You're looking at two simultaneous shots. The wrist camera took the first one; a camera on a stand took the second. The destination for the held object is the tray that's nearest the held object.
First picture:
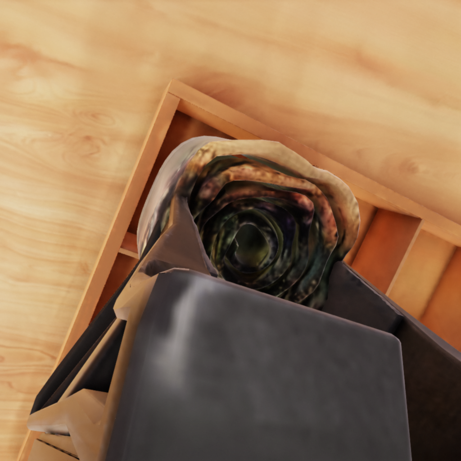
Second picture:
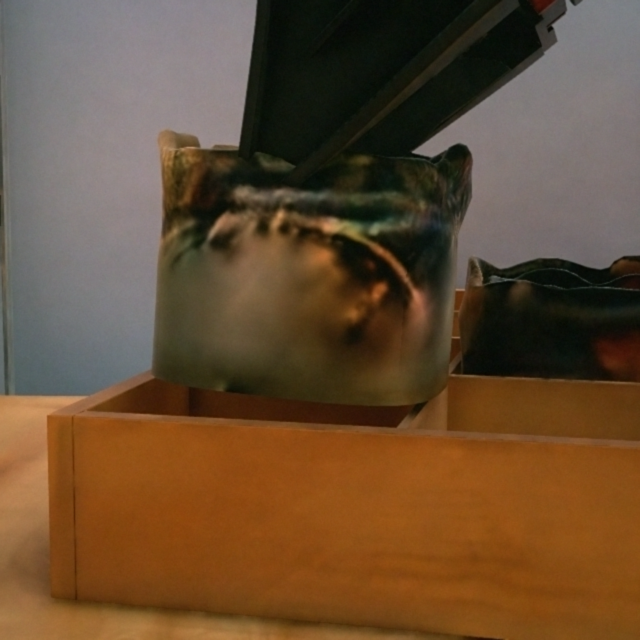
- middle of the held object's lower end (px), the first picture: [220, 220]
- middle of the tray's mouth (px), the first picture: [221, 204]
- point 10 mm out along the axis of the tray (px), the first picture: [226, 207]
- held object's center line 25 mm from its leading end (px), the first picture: [232, 233]
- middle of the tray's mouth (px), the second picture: [276, 392]
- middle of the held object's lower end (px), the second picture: [304, 377]
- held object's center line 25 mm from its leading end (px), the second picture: [310, 289]
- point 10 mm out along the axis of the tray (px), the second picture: [276, 357]
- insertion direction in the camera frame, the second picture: [-0.01, 0.99, 0.13]
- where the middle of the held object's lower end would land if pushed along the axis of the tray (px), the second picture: [304, 392]
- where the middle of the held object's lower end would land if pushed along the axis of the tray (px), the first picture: [218, 218]
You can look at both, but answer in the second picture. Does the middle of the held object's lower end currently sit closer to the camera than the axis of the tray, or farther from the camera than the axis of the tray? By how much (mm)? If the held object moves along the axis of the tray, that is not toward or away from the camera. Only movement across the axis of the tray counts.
0.4 mm closer
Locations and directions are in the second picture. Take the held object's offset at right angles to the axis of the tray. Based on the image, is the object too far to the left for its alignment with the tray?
No
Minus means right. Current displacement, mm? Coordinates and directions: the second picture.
-7.8 mm
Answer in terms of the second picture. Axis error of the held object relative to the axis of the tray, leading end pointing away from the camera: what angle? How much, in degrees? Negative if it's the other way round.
-1
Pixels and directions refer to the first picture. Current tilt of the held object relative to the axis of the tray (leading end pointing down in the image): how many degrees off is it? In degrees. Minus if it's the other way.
-4
